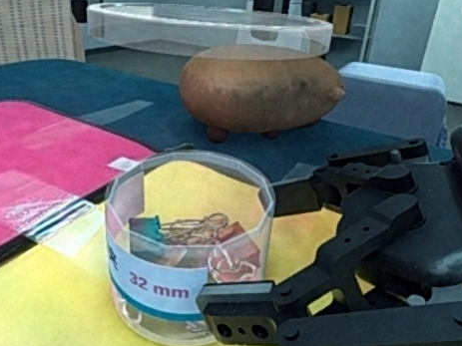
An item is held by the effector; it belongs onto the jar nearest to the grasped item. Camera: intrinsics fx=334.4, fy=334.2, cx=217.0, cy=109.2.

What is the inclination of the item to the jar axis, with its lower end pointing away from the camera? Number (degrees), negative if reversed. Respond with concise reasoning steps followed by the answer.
If it were straight, the item would be seen about 82° from end-on
It's seen about 83° from end-on
Its upper end leans 83 - 82 = 1° farther from the camera, so its lower end points closer to the camera
=> -1

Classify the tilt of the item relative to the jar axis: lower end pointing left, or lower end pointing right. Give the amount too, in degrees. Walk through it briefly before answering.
Lower end at (210, 35)
10 mm back along its center line: (211, 12)
If it were straight, that would be at (211, 12)
The difference has a component of 0.4 px right
At about 2.36 px/mm, that's 0.4 / 2.36 = 0.2 mm
Its upper end leans asin(0.2 / 10) = 1° that way, so its lower end points left
=> left, 1°

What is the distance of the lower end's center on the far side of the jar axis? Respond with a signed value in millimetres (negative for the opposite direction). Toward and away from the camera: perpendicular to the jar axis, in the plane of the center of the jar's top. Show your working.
Lower end at (210, 35), jar at (191, 189)
Gap along the axis ≈ 88.8 mm
Pushed straight on, it lands at (202, 206)
Its miss has a component of 16.2 px closer to the camera
Scale that way ≈ 1.09 px/mm
Offset = 16.2 / 1.09 = 14.9 mm
=> -14.9
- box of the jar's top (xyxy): [108, 152, 271, 248]
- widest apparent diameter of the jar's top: 163 px
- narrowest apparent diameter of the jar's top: 95 px
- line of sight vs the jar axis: 56°
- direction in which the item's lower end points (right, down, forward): [-0.07, 0.94, 0.34]
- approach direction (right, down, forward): [-0.06, 0.94, 0.35]
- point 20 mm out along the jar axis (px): (192, 158)
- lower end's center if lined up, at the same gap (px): (197, 30)
